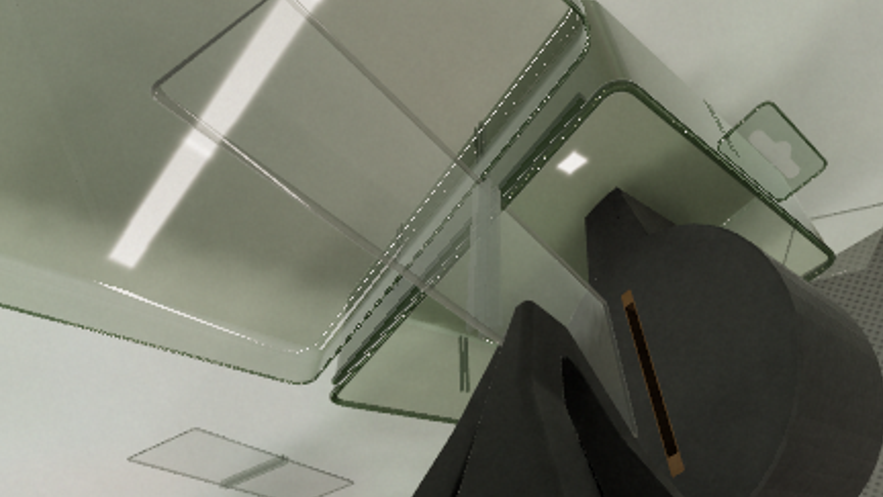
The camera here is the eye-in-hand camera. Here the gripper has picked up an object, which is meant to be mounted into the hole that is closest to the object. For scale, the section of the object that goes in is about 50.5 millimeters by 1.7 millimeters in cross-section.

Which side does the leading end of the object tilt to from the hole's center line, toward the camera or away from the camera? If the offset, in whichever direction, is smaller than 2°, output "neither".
Away
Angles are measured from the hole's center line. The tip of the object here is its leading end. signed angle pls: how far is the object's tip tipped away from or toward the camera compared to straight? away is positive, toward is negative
+4°
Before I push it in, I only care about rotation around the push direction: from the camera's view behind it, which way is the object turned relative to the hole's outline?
Counterclockwise
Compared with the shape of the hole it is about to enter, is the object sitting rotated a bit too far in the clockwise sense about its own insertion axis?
No
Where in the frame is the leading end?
(619, 363)
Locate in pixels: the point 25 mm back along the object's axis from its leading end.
(566, 317)
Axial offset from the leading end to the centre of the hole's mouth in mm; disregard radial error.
12.5 mm
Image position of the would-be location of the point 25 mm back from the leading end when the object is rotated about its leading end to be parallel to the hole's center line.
(550, 341)
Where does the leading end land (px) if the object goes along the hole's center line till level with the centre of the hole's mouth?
(648, 372)
